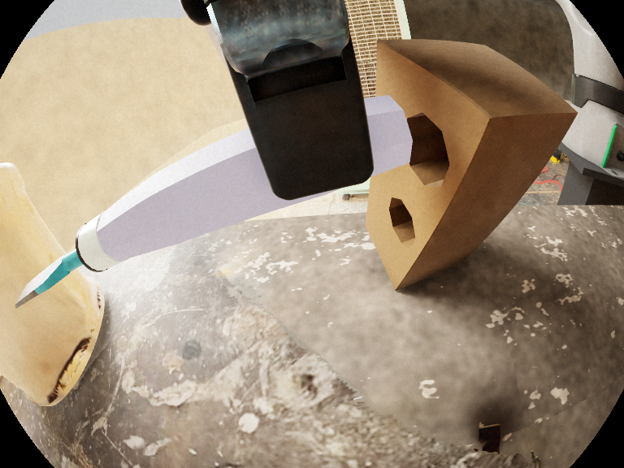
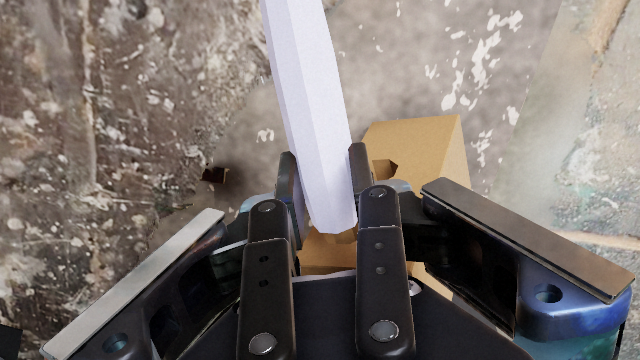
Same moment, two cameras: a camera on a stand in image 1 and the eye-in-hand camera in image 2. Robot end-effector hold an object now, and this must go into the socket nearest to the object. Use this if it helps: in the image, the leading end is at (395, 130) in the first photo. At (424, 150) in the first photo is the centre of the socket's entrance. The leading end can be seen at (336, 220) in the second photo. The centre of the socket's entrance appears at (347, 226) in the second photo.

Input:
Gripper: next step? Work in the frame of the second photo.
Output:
Swing the object's rear end 5.8° to the left and 2.2° toward the viewer, pivoting on its leading end. Shift the object 3.7 mm to the right and 8.9 mm away from the viewer. Then slide it straight in.
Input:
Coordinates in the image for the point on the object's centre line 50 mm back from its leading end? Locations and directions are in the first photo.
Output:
(220, 185)
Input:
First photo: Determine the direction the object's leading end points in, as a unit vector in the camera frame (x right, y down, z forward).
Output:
[0.95, -0.30, -0.07]
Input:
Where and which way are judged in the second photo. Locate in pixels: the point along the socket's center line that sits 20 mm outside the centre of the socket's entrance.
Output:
(335, 189)
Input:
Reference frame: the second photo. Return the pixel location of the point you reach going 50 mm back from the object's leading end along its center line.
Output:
(312, 107)
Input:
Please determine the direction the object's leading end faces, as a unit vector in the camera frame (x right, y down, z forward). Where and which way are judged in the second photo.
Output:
[0.19, 0.86, 0.46]
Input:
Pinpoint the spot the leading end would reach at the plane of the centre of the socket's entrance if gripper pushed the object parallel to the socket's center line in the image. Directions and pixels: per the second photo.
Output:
(343, 240)
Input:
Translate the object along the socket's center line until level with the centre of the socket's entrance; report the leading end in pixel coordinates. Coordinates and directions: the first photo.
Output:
(427, 124)
